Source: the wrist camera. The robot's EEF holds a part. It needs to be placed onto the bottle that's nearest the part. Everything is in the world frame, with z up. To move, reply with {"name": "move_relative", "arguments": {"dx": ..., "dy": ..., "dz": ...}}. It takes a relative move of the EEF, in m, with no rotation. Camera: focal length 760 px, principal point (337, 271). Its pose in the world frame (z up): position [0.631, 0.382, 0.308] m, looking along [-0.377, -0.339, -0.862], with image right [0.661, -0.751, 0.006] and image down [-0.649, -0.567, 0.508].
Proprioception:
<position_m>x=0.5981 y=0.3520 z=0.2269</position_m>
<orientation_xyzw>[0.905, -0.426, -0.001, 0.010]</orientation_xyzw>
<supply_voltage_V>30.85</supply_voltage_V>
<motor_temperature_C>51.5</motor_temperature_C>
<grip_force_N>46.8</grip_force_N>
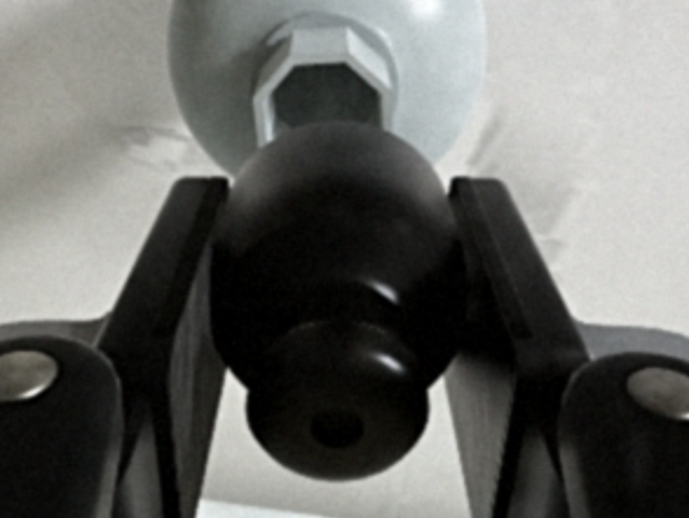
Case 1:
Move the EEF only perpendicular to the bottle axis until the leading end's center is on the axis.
{"name": "move_relative", "arguments": {"dx": 0.0010, "dy": 0.0034, "dz": 0.0000}}
